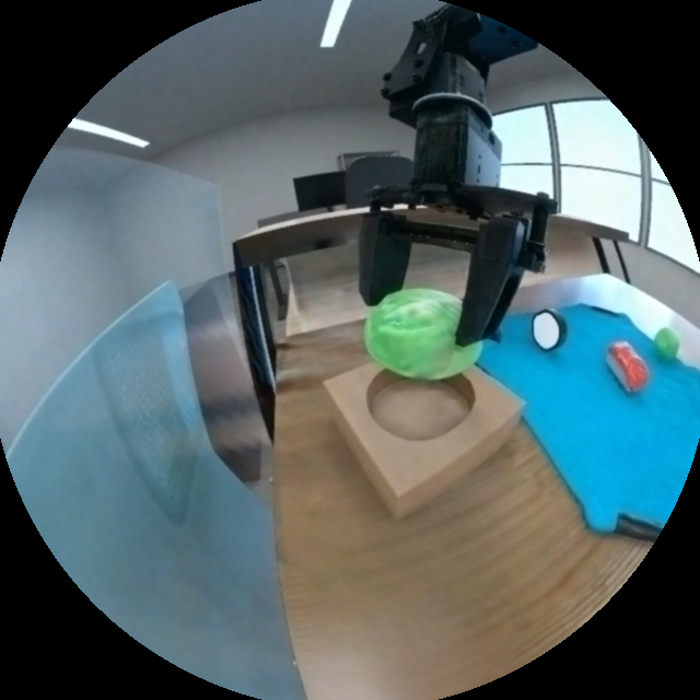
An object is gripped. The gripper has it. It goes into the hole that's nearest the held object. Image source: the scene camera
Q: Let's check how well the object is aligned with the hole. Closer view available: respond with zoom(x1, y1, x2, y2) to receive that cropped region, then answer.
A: zoom(320, 250, 540, 470)
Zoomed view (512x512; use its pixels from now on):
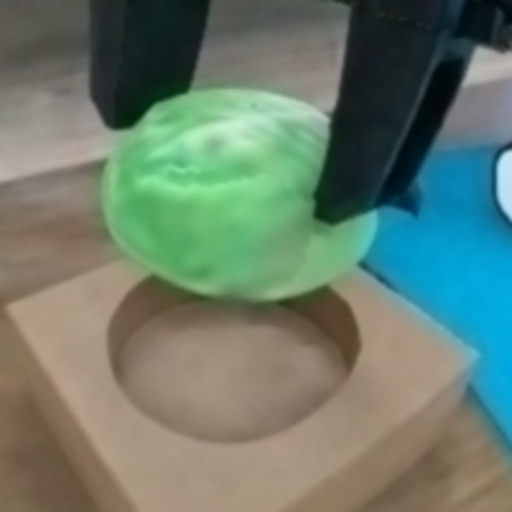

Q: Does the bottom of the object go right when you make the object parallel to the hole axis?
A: Yes

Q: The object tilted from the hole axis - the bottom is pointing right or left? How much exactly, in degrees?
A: Left, 6°

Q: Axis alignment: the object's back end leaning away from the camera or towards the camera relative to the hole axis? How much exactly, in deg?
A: Away, 3°

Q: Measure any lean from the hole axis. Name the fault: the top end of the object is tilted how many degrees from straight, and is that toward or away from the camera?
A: 3 degrees away from the camera

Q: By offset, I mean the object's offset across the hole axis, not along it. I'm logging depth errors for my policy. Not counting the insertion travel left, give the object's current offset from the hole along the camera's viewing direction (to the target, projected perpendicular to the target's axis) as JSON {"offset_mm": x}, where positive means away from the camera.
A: {"offset_mm": 8.3}

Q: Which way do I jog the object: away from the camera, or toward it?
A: toward
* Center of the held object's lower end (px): (237, 216)
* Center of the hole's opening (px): (232, 333)
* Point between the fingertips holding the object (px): (237, 162)
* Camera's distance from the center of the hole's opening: 14.5 cm
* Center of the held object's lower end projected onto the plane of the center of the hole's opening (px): (234, 310)
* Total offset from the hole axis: 8.3 mm
